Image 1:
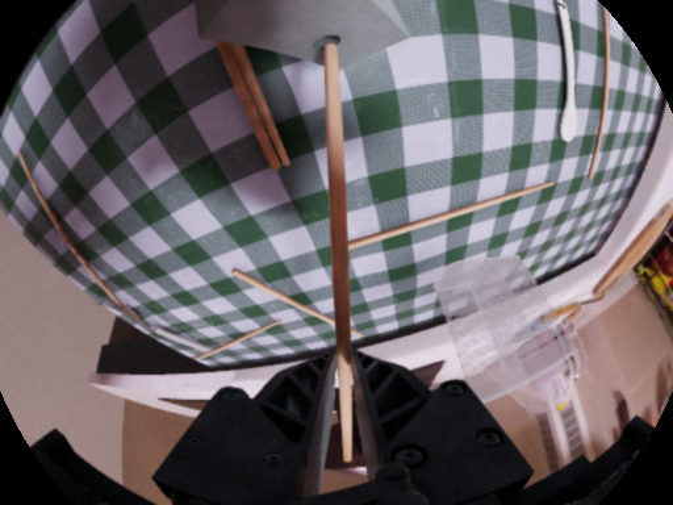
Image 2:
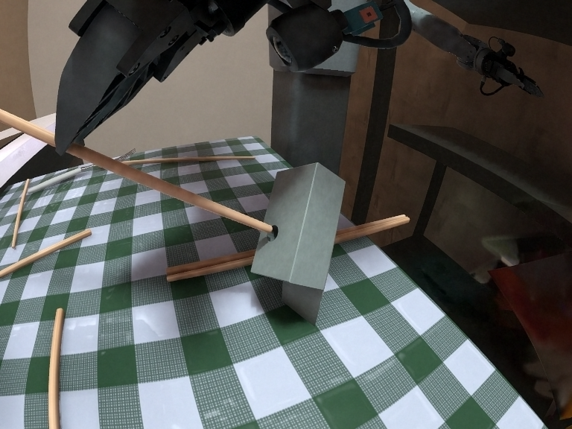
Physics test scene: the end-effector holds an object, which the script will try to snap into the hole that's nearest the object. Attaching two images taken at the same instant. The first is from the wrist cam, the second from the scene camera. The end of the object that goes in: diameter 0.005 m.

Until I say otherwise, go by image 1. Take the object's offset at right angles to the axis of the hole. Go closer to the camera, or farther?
Farther.

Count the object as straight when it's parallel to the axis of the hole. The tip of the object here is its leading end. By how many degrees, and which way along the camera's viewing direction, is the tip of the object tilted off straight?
4° toward the camera

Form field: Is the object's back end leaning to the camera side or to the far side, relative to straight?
The back end leans 4° to the far side.

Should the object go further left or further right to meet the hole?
left

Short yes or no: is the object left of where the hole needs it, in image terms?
No

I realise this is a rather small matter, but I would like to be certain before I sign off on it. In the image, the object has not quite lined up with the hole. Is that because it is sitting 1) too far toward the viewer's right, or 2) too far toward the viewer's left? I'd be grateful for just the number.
1

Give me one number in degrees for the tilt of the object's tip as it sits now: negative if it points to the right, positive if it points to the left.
-14°

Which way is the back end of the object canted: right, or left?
It's canted left.
